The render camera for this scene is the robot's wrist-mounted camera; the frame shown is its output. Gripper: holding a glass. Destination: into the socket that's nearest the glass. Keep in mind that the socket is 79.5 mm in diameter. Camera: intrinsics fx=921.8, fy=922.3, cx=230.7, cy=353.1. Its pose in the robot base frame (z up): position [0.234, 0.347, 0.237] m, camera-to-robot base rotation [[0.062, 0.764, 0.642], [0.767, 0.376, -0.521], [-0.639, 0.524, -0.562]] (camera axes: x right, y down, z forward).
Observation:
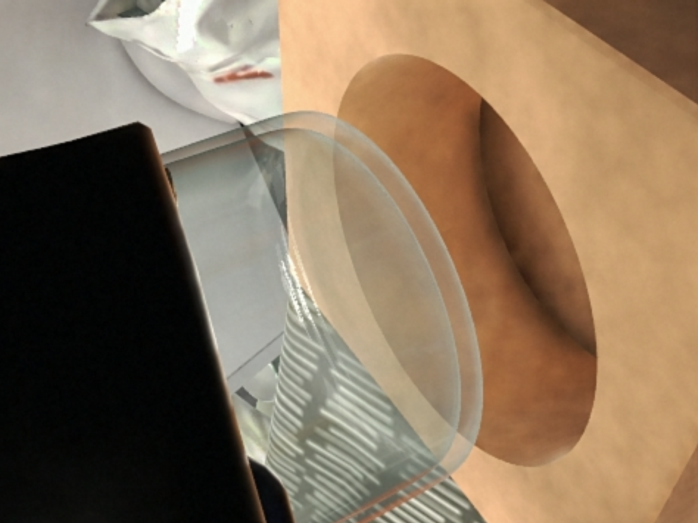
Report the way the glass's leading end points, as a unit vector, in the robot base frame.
[-0.09, 0.42, -0.90]

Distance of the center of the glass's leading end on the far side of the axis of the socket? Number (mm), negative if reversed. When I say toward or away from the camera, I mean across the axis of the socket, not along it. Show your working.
Leading end at (377, 291), socket at (442, 269)
Gap along the axis ≈ 9.0 mm
Pushed straight in, it lands at (417, 274)
Its miss has a component of 25.6 px further from the camera
Scale that way ≈ 2.4 px/mm
Offset = 25.6 / 2.4 = 10.7 mm
So: +10.7

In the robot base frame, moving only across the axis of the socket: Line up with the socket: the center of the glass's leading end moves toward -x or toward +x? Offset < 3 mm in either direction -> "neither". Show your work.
Move toward the bottom of the picture ≈ 1.2 mm, along [0.72, 0.65, 0.23]
Move further from the camera ≈ -10.7 mm, along [0.69, -0.63, -0.36]
x: 1.2 × 0.72 + -10.7 × 0.69 = -6.5 mm
So: -x

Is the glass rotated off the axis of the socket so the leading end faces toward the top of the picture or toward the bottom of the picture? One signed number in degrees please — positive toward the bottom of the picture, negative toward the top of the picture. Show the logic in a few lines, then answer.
Leading end at (377, 291)
30 mm back along its center line: (239, 350)
If it were straight, that would be at (239, 351)
The difference has a component of 0.5 px toward the top of the picture
At about 5.37 px/mm, that's 0.5 / 5.37 = 0.1 mm
Its rear end leans asin(0.1 / 30) = 0° that way
So: 0

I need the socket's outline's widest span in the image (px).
439

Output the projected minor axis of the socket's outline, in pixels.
211

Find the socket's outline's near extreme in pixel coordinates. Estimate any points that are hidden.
(563, 218)

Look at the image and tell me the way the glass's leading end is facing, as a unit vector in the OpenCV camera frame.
[0.89, -0.38, 0.23]

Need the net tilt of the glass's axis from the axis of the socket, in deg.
0
